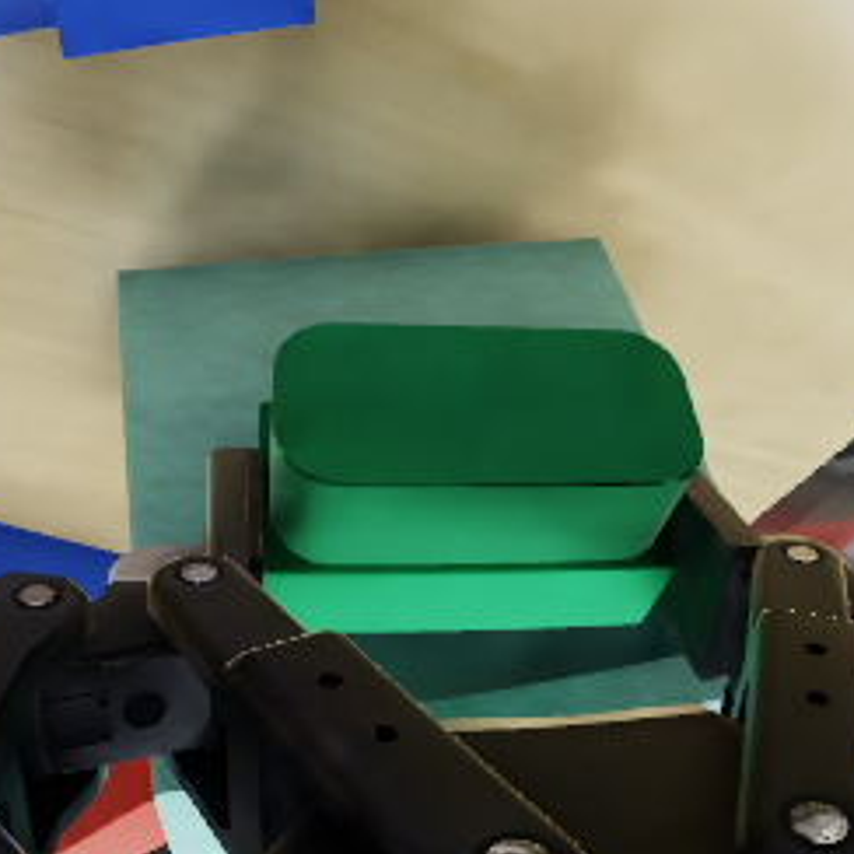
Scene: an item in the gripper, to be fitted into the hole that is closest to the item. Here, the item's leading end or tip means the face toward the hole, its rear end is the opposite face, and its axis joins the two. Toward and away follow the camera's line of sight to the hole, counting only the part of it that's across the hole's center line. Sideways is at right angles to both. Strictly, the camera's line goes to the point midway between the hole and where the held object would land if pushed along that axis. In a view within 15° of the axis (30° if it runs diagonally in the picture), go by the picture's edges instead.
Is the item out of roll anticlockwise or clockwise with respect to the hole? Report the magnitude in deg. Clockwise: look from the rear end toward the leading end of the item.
Clockwise, 8°

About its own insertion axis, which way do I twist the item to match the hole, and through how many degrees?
Counterclockwise, through 8 degrees.

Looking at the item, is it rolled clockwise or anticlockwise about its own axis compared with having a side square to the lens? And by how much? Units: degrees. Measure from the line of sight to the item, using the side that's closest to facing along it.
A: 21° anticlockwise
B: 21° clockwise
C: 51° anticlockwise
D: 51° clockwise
A

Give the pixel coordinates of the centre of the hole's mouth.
[522, 593]

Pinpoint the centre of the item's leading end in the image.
[447, 546]

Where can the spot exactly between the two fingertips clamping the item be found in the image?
[450, 496]

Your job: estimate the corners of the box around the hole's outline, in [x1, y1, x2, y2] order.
[318, 489, 721, 713]

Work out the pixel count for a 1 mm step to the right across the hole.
5.7

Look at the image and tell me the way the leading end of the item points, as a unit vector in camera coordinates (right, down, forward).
[-0.08, 0.65, 0.75]

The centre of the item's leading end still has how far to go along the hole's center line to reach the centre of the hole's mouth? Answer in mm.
10.2 mm

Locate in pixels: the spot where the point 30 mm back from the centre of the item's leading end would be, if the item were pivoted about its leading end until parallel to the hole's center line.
[478, 438]

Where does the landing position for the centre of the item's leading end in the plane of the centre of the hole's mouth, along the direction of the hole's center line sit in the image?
[438, 576]
